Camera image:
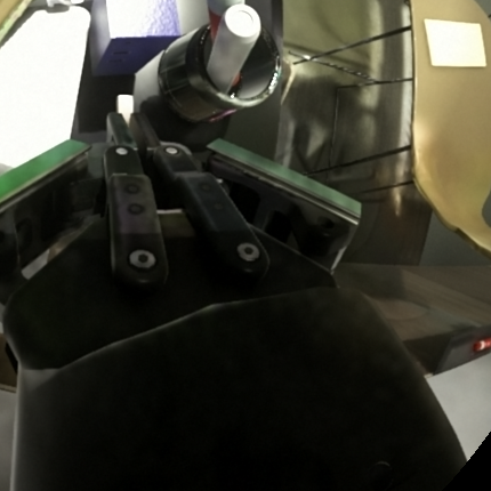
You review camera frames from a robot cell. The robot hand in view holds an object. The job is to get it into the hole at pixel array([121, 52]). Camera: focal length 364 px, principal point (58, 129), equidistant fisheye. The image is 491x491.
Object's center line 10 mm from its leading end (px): (124, 116)
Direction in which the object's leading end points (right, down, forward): [0.02, -1.00, 0.00]
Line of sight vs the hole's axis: 78°
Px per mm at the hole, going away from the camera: 0.4
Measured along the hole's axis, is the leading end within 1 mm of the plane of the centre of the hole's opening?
No
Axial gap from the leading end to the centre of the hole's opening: 23.2 mm
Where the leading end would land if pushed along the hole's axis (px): (120, 48)
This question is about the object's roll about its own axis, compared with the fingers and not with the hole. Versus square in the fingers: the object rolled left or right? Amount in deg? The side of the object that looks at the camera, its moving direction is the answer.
Hard to tell from this view: probably between 23° left and 11° right. I'd look again from closer, or from another side.
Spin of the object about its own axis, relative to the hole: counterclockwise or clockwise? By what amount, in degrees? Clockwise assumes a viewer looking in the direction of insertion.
Can't tell exactly from this view: probably between 4° clockwise and 30° counterclockwise. I'd look again from closer, or from another side.
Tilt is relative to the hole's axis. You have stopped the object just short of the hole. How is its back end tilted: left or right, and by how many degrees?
Left, 5°
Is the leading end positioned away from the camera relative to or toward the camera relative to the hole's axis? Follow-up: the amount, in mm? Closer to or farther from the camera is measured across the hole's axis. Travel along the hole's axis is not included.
Can't tell exactly from this view: somewhere between 19.0 mm toward and 7.0 mm toward. A closer look or another angle would help.
